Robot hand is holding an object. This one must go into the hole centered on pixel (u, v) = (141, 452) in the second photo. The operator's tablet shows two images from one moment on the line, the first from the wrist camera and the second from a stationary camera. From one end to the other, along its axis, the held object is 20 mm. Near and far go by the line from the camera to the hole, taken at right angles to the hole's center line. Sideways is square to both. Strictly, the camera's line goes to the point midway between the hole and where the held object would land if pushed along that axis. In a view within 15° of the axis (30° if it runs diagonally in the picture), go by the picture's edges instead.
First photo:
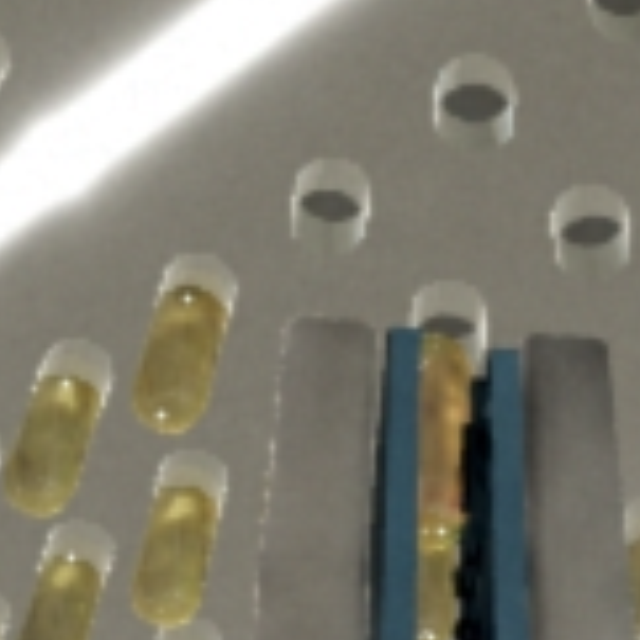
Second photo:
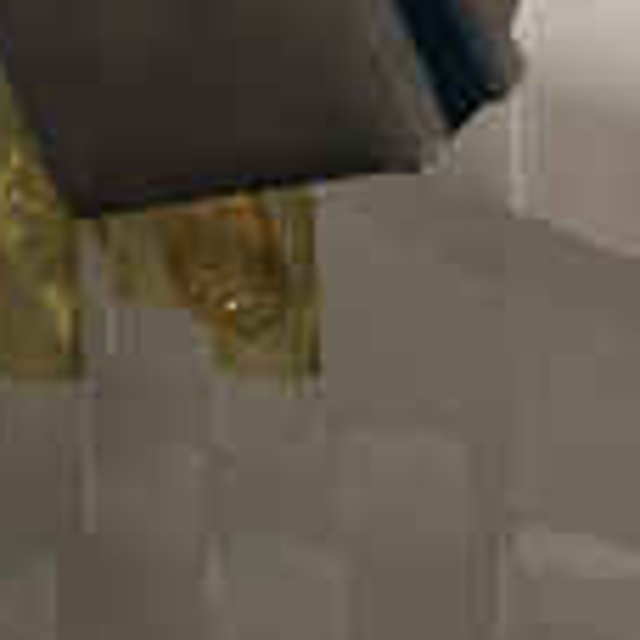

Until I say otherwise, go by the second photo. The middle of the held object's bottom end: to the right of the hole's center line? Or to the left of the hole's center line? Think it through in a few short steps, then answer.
Leading end at [248, 336], hole at [141, 452]
Gap along the axis ≈ 8.4 mm
Pushed straight in, it lands at [252, 470]
Its miss has a component of 112.1 px right
Scale that way ≈ 19.05 px/mm
Offset = 112.1 / 19.05 = 5.9 mm
Answer: right

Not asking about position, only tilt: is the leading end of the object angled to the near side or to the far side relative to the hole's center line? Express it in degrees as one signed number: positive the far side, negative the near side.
-4

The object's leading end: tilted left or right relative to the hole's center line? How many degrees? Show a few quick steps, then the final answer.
Leading end at [248, 336]
10 mm back along its center line: [196, 174]
If it were straight, that would be at [243, 175]
The difference has a component of 46.3 px left
At about 19.28 px/mm, that's 46.3 / 19.28 = 2.4 mm
Its rear end leans asin(2.4 / 10) = 14° that way, so its leading end points right
Answer: 14° right

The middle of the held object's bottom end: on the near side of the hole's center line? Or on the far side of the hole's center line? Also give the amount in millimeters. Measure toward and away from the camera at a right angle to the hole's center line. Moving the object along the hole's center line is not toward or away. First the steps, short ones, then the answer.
The second photo: leading end at [248, 336], hole at [141, 452]
The first photo: leading end at [434, 343], hole at [446, 345]
Let g be the gap along the axis, d the offset away from the second photo's camera, and s the offset to the right in the second photo
s ≈ 5.9 mm
In the second photo it looks 7.6 mm out along the axis: 0.94 g + 0.34 d - 0.01 s = 7.6
In the first photo it looks -1.0 mm across the axis (right is positive): -0.96 d - 0.28 s = -1.0
Solving: g = 8.4 mm, d = -0.7 mm
Answer: 0.7 mm to the near side
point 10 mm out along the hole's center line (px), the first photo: [443, 415]
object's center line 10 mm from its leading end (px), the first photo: [430, 442]
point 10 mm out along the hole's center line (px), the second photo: [135, 296]
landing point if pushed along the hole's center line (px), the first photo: [438, 286]
